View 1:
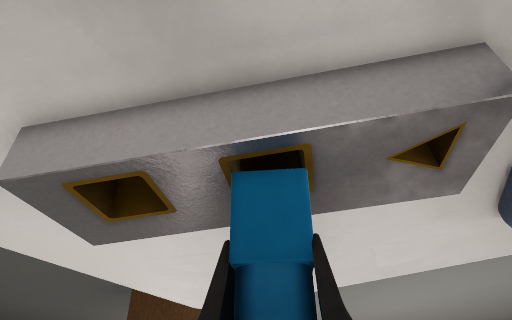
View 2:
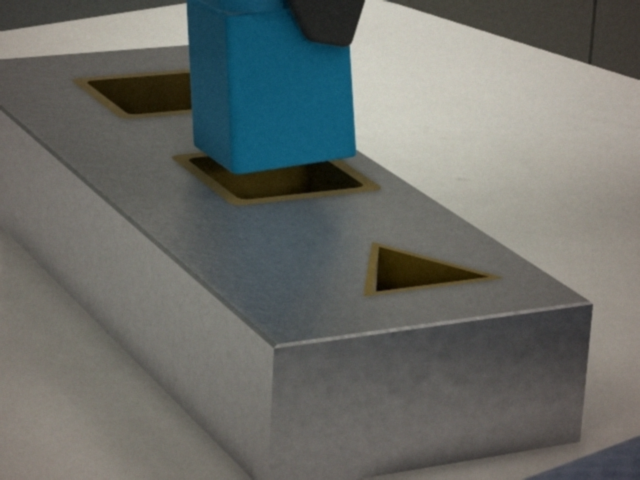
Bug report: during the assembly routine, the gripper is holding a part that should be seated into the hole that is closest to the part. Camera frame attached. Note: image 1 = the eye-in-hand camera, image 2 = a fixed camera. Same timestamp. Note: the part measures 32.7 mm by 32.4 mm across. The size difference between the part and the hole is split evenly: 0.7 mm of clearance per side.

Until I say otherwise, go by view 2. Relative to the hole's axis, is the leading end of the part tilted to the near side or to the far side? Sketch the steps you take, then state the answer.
If it were straight, the part would be seen about 72° from end-on
It's seen about 75° from end-on
Its rear end leans 75 - 72 = 3° to the far side, so its leading end points to the near side
Answer: Near side
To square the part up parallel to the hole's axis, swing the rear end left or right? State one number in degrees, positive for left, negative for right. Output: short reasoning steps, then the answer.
Leading end at [274, 150]
30 mm back along its center line: [267, 32]
If it were straight, that would be at [279, 33]
The difference has a component of 11.7 px left
At about 4.09 px/mm, that's 11.7 / 4.09 = 2.9 mm
Its rear end leans asin(2.9 / 30) = 6° that way, so its leading end points right
Answer: -6
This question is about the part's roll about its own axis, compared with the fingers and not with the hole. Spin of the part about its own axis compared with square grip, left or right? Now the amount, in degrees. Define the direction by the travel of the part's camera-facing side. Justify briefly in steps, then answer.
Across its leading end, its midline runs from [212, 159] to [334, 141]
Square in the fingers, that would run from [214, 161] to [331, 140]
So it's rolled about 6° left
Answer: 6° left
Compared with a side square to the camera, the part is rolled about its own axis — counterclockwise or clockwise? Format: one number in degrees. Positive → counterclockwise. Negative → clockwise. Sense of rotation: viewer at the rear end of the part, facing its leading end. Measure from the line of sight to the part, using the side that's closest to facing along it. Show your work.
Across its leading end, its midline runs from [212, 159] to [334, 141]
Square to the camera, that would run from [208, 154] to [339, 147]
So it's rolled about 20° counterclockwise
Answer: 20
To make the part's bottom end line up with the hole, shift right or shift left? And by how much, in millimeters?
0.5 mm right
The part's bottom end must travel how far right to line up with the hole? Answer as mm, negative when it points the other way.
0.5
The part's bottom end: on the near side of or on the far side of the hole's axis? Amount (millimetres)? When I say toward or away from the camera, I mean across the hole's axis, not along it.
0.0 mm
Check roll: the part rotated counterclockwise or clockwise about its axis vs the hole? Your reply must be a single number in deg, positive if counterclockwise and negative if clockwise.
-4
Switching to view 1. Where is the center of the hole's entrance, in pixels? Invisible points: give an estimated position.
[269, 176]
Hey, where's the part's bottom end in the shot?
[270, 187]
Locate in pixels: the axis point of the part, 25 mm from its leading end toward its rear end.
[272, 239]
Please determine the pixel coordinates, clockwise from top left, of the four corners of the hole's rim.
[226, 161], [303, 148], [306, 189], [242, 199]
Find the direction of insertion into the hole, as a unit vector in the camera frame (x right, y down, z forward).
[-0.07, -0.79, 0.61]
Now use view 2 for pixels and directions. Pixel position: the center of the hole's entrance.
[275, 172]
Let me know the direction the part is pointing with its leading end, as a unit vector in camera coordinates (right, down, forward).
[0.05, 0.95, 0.30]
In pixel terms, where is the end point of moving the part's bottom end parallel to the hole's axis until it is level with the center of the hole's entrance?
[273, 172]
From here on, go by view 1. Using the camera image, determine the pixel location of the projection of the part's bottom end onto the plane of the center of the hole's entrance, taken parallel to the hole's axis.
[269, 177]
